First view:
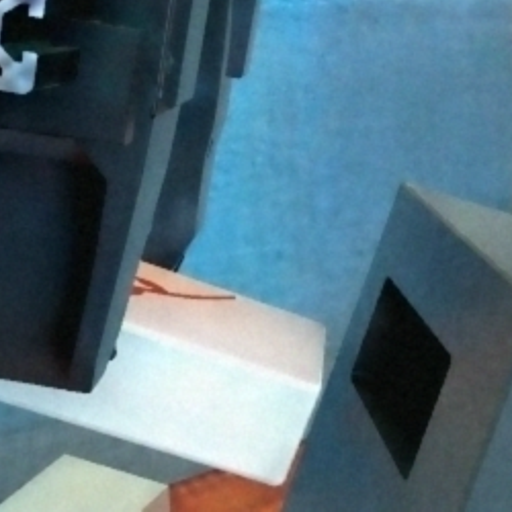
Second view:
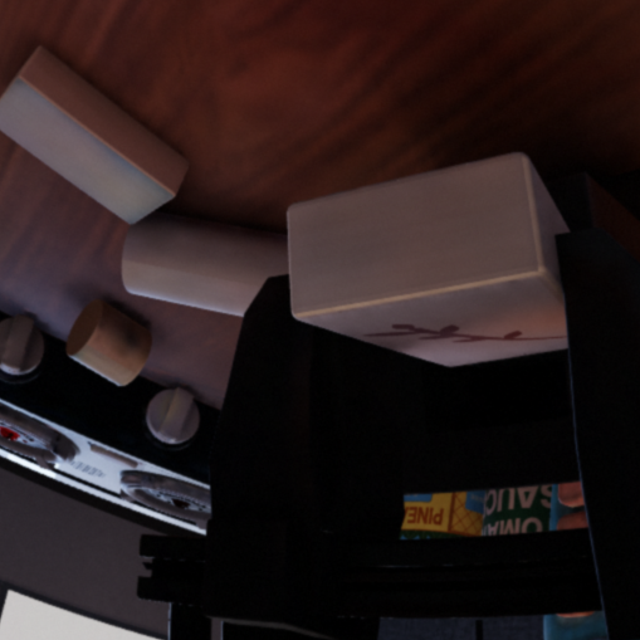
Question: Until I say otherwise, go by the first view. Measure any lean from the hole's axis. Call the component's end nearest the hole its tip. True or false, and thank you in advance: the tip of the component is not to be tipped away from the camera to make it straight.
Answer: False
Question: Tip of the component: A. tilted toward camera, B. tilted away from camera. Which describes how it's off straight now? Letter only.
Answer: A
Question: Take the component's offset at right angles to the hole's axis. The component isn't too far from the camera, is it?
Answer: Yes, it is.
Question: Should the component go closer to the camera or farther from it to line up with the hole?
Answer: Closer
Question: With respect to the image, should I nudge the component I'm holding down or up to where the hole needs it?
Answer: up
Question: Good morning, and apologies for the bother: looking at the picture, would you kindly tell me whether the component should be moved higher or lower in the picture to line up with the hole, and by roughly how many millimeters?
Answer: Higher, by 6 mm
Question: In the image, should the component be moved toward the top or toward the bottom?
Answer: Top
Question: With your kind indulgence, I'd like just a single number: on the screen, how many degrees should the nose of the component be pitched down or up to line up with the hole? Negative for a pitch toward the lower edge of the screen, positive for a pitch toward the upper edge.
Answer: +6°
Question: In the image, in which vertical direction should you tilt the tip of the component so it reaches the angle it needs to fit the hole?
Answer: Up
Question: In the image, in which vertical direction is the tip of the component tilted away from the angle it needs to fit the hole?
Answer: Down
